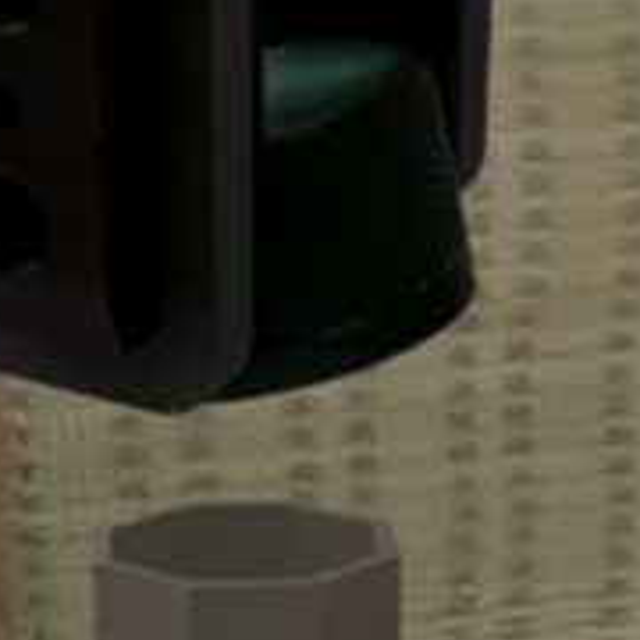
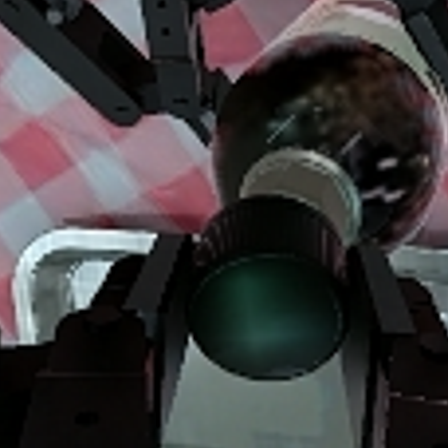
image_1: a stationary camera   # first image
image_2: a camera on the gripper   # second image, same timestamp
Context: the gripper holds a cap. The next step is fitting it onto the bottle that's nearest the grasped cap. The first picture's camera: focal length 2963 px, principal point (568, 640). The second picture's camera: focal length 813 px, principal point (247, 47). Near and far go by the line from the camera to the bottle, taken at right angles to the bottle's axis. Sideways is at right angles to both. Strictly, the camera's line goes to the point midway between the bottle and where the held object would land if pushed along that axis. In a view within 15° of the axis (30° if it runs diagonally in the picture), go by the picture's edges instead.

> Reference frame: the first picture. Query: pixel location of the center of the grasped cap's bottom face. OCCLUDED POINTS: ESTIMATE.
(279, 327)
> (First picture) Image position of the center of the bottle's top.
(243, 540)
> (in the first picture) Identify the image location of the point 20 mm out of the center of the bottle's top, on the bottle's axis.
(239, 279)
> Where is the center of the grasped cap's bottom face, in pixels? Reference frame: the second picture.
(270, 259)
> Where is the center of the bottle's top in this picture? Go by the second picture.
(285, 237)
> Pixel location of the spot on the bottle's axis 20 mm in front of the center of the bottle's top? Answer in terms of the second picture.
(263, 283)
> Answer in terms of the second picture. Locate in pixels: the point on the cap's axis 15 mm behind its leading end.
(267, 312)
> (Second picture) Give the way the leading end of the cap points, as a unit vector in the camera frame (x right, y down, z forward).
[0.06, -0.37, 0.93]
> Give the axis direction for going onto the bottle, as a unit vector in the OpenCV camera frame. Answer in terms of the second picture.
[0.25, -0.22, 0.94]
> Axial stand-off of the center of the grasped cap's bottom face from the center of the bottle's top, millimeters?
17 mm
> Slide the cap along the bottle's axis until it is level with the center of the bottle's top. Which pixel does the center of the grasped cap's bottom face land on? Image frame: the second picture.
(288, 222)
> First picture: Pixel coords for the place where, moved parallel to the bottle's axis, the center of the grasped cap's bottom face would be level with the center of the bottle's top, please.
(281, 547)
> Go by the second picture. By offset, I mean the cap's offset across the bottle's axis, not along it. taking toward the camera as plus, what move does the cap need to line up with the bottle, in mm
-3 mm
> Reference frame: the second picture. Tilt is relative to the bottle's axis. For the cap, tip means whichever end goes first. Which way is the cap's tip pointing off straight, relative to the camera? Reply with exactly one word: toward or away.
toward
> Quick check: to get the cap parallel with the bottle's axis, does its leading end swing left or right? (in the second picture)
right
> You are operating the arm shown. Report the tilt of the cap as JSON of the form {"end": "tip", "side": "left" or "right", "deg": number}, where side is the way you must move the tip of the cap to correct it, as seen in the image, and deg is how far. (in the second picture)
{"end": "tip", "side": "right", "deg": 14}
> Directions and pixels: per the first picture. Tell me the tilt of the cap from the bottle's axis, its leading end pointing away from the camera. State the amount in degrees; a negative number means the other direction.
6
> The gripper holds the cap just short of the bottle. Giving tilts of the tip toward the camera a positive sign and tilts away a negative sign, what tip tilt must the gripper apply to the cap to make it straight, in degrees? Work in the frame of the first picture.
+6°
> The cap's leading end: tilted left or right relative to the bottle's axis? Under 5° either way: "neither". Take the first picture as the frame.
right
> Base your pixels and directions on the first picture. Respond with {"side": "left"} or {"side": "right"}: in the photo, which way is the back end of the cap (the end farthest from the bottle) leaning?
{"side": "left"}
